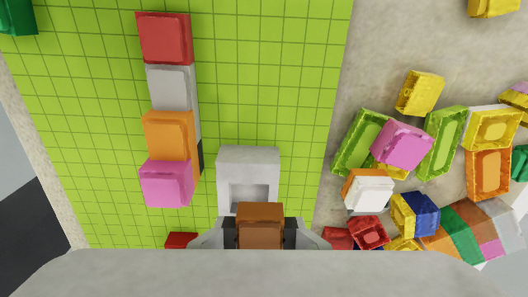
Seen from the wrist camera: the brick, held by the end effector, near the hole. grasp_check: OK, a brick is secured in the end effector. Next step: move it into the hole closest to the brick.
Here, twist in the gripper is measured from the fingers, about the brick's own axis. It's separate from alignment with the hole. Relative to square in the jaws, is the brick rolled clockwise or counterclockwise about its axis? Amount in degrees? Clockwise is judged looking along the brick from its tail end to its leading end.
0 degrees
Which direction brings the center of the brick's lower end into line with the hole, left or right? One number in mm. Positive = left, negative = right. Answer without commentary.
+10.2
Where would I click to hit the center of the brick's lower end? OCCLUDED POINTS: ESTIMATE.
(260, 219)
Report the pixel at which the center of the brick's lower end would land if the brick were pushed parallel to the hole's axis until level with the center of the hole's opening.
(261, 193)
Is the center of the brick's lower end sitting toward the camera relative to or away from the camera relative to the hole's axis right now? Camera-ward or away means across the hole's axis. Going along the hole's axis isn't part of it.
toward
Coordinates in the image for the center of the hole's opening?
(248, 199)
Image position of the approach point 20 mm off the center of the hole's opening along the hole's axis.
(247, 216)
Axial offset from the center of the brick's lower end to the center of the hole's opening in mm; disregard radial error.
29.0 mm
